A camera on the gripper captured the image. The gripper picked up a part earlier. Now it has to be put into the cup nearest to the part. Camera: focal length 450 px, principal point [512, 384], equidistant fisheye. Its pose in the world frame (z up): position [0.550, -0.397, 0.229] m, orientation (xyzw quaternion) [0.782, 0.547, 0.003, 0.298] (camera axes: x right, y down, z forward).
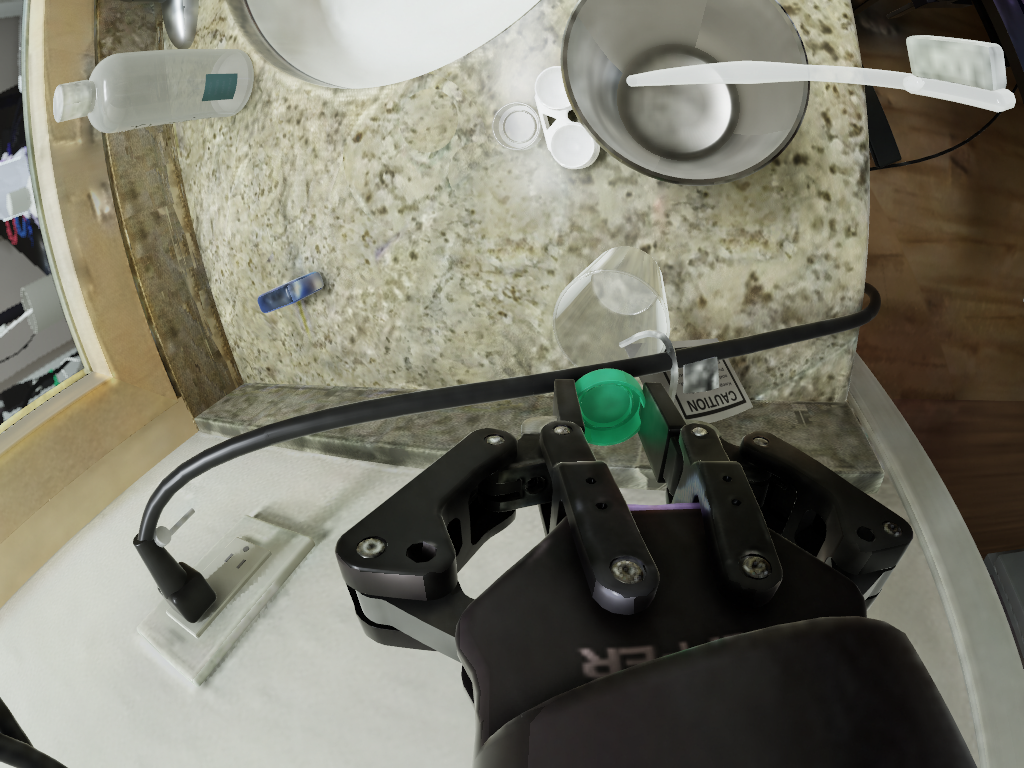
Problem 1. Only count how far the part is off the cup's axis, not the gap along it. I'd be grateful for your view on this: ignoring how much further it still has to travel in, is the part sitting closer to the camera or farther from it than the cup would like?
farther
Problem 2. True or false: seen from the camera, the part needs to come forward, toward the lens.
True
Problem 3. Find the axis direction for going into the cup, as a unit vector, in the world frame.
[0.00, 0.00, -1.00]
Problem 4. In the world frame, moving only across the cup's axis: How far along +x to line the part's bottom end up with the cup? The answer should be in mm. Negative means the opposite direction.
-16.6
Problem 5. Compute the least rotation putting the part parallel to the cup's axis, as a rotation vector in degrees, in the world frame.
[13, -9, 0]
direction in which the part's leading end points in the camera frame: [0.05, -0.54, 0.84]
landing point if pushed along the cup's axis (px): [616, 362]
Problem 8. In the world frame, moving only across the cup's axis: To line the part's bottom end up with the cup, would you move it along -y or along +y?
+y
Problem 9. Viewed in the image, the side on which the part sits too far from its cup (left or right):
Right
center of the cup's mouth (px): [610, 327]
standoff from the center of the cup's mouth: 35.2 mm
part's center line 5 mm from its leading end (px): [606, 408]
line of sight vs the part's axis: 36 degrees
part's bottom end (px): [605, 400]
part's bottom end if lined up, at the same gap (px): [598, 361]
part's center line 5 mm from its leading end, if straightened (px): [603, 407]
